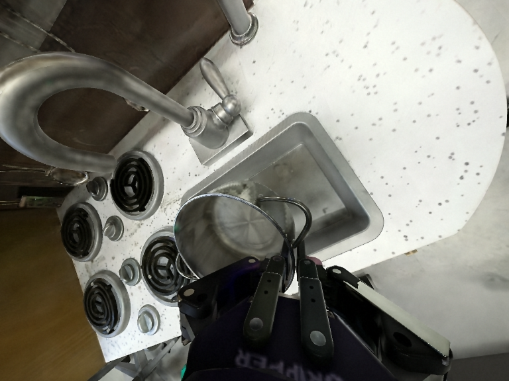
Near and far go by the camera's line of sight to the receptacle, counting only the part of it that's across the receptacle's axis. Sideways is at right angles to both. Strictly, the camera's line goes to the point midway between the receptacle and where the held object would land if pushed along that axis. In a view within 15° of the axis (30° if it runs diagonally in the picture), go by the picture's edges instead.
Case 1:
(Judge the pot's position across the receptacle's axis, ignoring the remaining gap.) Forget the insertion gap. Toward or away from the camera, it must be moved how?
Toward the camera

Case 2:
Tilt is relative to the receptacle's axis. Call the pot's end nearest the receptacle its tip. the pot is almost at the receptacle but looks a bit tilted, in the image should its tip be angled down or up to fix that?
its tip should be angled down.

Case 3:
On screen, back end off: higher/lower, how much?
Lower, 18°

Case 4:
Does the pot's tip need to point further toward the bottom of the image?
Yes

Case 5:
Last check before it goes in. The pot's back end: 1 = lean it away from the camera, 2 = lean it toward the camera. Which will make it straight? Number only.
2

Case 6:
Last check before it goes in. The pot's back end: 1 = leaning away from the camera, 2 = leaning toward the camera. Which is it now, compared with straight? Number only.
1

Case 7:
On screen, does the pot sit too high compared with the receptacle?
No
